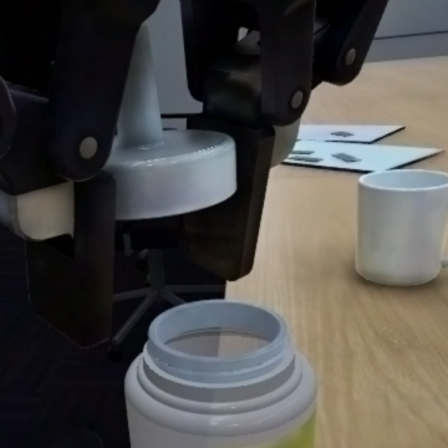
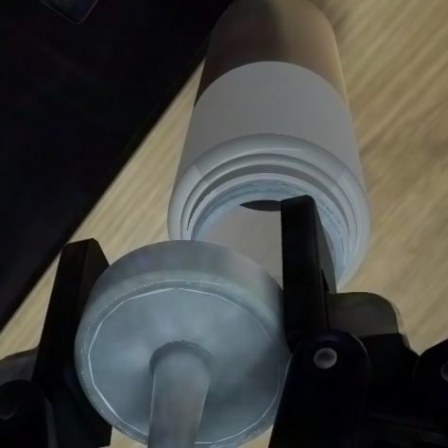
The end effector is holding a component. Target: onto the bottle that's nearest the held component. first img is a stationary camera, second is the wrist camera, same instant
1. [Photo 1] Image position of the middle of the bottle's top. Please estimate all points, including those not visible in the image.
[216, 326]
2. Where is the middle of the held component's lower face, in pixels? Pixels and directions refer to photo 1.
[145, 194]
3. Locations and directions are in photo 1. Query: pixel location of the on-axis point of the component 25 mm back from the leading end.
[134, 72]
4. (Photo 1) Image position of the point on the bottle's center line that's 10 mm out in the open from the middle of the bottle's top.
[215, 288]
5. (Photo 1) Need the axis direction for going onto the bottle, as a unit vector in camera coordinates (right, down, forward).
[0.09, 0.91, 0.41]
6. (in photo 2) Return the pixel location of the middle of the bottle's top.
[267, 260]
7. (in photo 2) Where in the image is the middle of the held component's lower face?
[189, 331]
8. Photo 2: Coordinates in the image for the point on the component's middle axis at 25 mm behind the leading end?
[173, 428]
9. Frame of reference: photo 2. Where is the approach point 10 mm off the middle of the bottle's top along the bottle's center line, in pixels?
[266, 285]
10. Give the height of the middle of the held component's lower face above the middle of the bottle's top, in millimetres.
34.4 mm
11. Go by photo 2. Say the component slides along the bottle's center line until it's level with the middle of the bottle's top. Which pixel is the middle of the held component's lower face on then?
[204, 236]
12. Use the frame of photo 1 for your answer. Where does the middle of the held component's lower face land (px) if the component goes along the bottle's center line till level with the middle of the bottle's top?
[156, 332]
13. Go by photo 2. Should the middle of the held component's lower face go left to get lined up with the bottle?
No
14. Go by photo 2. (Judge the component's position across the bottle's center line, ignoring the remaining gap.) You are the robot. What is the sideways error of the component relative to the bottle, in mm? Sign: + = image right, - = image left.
-14.4 mm
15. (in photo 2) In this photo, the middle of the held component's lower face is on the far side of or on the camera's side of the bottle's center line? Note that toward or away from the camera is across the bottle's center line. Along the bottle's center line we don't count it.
Camera's side
